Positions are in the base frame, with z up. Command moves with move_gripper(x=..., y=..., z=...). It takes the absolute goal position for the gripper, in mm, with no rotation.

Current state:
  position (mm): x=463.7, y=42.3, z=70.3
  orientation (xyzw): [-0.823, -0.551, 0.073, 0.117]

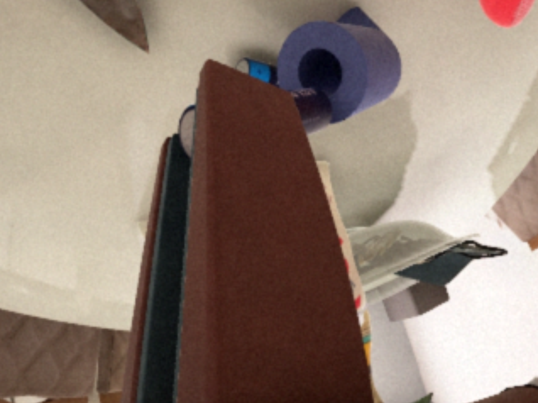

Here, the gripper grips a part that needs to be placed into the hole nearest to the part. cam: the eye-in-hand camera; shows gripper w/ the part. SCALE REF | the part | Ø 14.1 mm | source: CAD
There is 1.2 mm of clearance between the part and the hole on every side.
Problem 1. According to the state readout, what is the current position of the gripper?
x=463.7, y=42.3, z=70.3
